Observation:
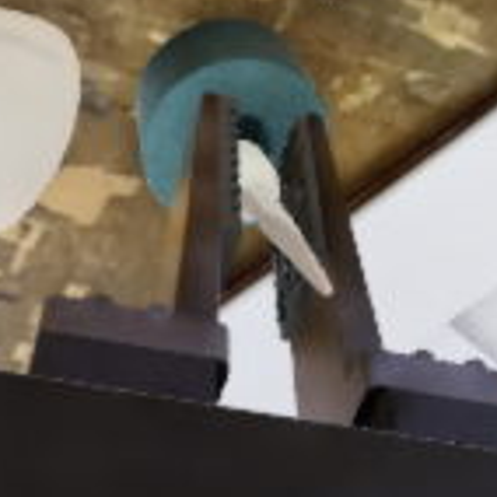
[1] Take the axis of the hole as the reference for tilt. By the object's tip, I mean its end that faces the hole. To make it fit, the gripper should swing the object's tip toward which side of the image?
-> Right
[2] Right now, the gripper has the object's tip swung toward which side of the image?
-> Left
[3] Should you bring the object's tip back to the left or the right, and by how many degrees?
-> The right, 5°
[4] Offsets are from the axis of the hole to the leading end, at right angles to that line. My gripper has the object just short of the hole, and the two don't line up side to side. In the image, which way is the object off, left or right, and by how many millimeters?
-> Left, 2 mm
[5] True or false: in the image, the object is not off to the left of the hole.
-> False
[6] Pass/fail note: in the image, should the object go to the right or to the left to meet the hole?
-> To the right
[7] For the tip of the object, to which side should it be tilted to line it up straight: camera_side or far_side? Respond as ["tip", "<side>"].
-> ["tip", "camera_side"]
